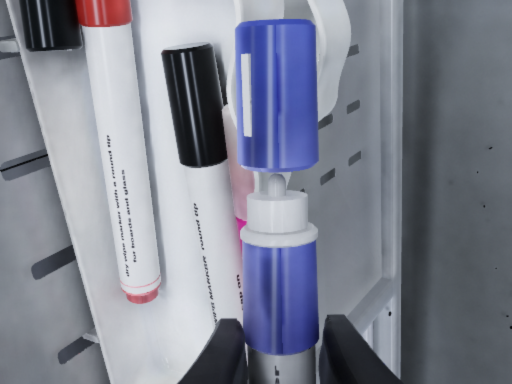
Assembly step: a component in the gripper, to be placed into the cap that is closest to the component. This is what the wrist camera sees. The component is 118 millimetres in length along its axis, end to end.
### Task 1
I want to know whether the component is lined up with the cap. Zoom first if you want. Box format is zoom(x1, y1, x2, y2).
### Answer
zoom(150, 100, 410, 360)
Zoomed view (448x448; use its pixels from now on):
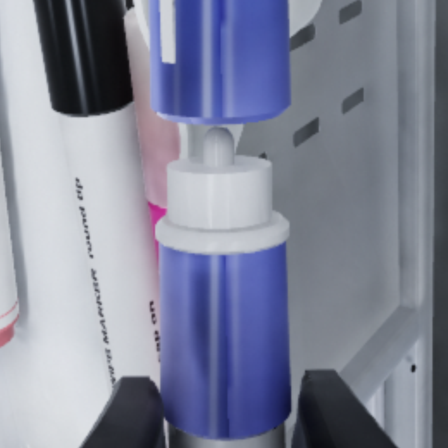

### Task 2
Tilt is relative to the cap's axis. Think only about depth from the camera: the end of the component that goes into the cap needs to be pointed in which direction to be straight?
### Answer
Toward the camera

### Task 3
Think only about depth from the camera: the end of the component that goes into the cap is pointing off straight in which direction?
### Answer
Away from the camera

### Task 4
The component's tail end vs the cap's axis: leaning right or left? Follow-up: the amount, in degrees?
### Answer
0°
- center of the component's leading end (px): (218, 126)
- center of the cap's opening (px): (221, 112)
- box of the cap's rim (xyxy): [162, 101, 279, 124]
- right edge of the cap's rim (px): (280, 110)
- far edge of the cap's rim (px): (220, 101)
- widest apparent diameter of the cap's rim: 117 px
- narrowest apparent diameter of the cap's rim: 23 px
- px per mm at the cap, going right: 8.0
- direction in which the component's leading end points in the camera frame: [-0.03, -0.98, -0.17]
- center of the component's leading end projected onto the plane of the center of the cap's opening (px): (217, 110)
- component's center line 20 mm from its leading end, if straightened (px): (221, 274)
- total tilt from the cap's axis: 4°
